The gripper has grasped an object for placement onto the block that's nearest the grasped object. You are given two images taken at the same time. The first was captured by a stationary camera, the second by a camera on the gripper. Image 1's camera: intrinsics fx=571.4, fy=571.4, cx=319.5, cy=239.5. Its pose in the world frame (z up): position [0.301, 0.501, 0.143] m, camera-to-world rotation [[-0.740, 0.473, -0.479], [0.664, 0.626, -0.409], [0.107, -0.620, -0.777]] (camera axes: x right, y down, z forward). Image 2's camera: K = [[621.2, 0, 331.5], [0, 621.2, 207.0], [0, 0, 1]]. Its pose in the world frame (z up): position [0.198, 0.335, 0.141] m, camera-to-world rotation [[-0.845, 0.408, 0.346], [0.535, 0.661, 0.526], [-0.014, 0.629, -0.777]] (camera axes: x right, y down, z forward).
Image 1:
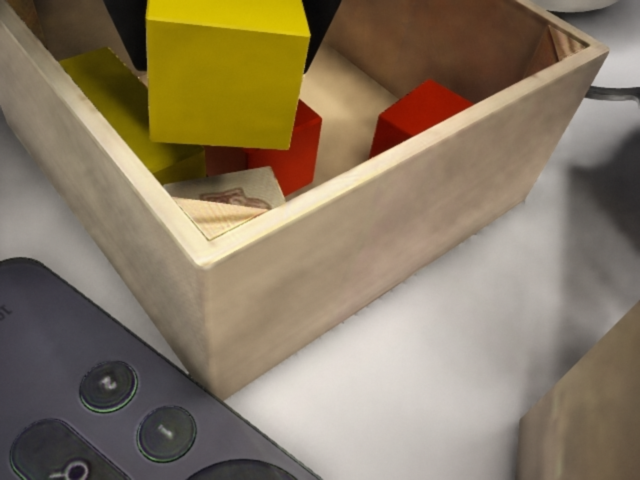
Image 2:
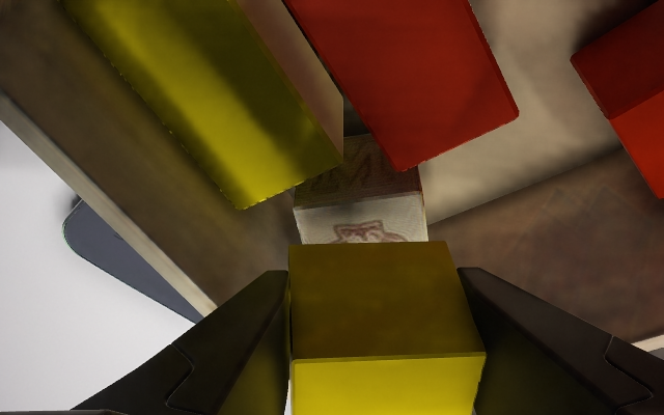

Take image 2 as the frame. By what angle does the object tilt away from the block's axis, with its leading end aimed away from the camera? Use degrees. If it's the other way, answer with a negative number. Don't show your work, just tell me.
+3.0
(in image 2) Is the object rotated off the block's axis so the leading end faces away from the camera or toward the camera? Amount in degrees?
3.0° away
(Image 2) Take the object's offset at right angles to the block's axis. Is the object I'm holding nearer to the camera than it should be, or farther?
It's nearer than it should be.
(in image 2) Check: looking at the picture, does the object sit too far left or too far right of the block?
Too far left
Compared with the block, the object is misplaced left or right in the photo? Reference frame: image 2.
Left
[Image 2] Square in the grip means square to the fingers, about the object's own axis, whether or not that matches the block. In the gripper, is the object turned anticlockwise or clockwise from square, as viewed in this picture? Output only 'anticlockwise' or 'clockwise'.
clockwise
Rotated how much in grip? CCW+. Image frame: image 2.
-2.0°
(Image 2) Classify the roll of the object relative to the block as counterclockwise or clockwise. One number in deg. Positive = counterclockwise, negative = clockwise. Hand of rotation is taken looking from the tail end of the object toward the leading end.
-12.4
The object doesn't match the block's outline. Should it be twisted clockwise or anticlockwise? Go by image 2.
anticlockwise
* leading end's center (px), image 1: (219, 106)
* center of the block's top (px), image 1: (231, 213)
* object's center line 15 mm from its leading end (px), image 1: (224, 46)
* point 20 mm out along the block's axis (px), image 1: (230, 154)
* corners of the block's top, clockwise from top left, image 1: (160, 182), (271, 163), (306, 245), (184, 272)
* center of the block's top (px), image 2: (365, 248)
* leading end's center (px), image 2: (363, 299)
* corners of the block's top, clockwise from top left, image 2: (291, 208), (423, 191), (433, 283), (316, 297)
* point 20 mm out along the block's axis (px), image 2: (368, 312)
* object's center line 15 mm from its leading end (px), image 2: (373, 359)
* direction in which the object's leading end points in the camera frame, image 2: [-0.08, -0.58, 0.81]
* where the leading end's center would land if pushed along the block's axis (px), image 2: (360, 215)
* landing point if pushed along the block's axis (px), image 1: (222, 184)
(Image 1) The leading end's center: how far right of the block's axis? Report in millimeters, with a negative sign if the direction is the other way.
-2.1
